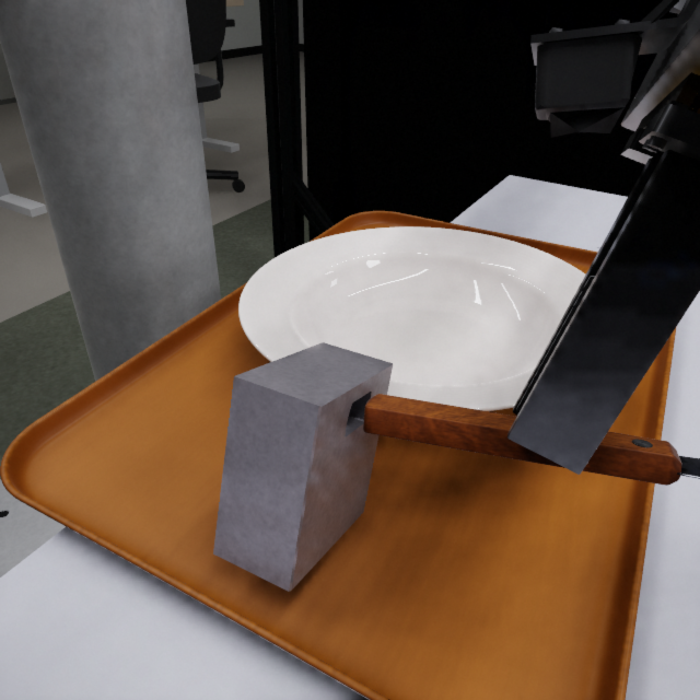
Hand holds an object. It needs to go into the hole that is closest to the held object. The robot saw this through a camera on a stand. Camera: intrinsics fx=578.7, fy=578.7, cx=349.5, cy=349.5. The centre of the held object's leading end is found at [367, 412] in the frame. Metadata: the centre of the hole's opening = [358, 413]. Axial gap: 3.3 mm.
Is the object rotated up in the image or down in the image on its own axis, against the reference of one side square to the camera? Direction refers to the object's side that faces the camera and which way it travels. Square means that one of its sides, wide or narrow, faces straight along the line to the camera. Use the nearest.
Down
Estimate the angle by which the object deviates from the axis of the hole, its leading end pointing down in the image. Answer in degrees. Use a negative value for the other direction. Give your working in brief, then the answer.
Leading end at [367, 412]
50 mm back along its center line: [513, 437]
If it were straight, that would be at [507, 459]
The difference has a component of 23.3 px up in the image
At about 3.09 px/mm, that's 23.3 / 3.09 = 7.5 mm
Its tail end leans asin(7.5 / 50) = 9° that way, so its leading end points down in the image
=> 9
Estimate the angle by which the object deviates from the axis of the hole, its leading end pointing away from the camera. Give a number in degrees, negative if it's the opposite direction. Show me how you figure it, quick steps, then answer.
If it were straight, the object would be seen about 72° from end-on
It's seen about 76° from end-on
Its tail end leans 76 - 72 = 4° away from the camera, so its leading end points towards the camera
=> -4
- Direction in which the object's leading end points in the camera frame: [-0.95, -0.13, 0.29]
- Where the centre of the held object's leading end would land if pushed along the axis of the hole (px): [358, 409]
